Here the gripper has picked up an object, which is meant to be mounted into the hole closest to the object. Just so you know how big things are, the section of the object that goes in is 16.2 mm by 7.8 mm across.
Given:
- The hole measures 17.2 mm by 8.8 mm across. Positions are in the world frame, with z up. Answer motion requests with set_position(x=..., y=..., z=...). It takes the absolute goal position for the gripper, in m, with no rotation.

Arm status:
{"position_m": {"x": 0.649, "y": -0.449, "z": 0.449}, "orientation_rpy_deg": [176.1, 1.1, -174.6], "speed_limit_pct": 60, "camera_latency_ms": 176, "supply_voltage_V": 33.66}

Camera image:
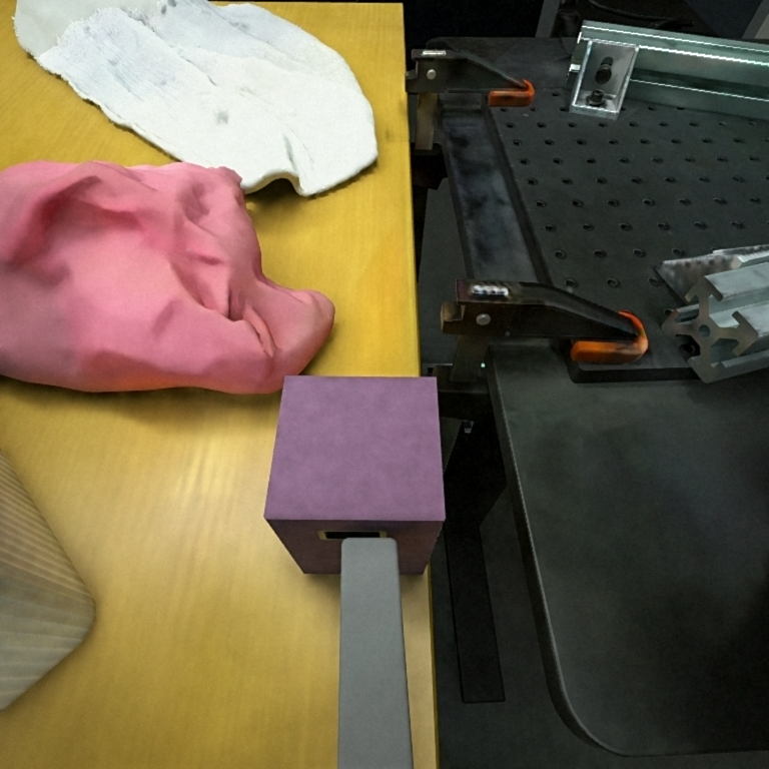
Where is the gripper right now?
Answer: {"x": 0.649, "y": -0.449, "z": 0.449}

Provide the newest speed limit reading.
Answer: 60%
